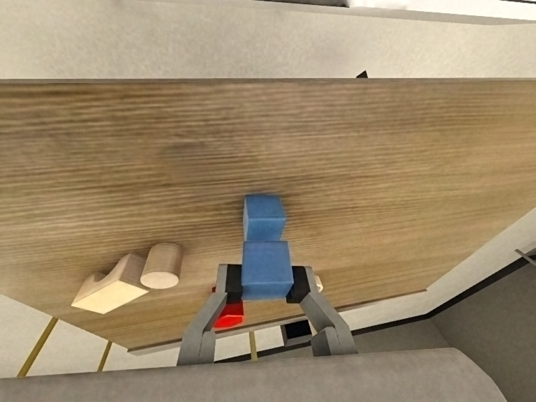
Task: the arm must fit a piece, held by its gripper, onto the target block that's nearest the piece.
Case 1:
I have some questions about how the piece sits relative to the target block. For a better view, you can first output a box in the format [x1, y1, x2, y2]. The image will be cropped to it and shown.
[200, 200, 340, 340]
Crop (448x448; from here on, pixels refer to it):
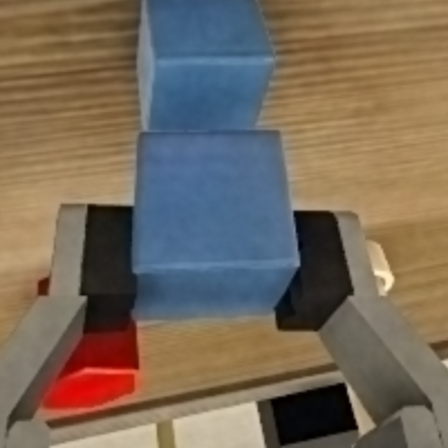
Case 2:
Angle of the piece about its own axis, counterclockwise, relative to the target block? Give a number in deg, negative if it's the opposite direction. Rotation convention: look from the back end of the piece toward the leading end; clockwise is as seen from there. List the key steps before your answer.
Across its leading end, its midline runs from (137, 162) to (271, 161)
Matched to the target block, that would run from (137, 159) to (270, 163)
So it's rolled about 4° counterclockwise
Answer: 4
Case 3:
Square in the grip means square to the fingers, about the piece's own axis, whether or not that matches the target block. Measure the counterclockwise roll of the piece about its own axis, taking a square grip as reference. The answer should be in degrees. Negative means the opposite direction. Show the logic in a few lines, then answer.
Across its leading end, its midline runs from (137, 162) to (271, 161)
Square in the fingers, that would run from (137, 158) to (269, 164)
So it's rolled about 6° counterclockwise
Answer: 6
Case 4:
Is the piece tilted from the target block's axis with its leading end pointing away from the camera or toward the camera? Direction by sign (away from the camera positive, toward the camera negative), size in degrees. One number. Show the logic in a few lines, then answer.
Leading end at (205, 161)
20 mm back along its center line: (210, 254)
If it were straight, that would be at (222, 249)
The difference has a component of 3.2 px away from the camera
At about 2.38 px/mm, that's 3.2 / 2.38 = 1.3 mm
Its back end leans asin(1.3 / 20) = 4° that way, so its leading end points toward the camera
Answer: -4
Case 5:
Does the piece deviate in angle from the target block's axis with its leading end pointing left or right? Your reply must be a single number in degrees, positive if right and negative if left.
7
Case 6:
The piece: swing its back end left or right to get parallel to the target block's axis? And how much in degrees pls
Right, 7°
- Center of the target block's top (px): (208, 104)
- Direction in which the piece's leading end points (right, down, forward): [-0.06, -0.72, 0.69]
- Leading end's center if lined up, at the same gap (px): (220, 158)
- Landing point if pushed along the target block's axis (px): (194, 107)
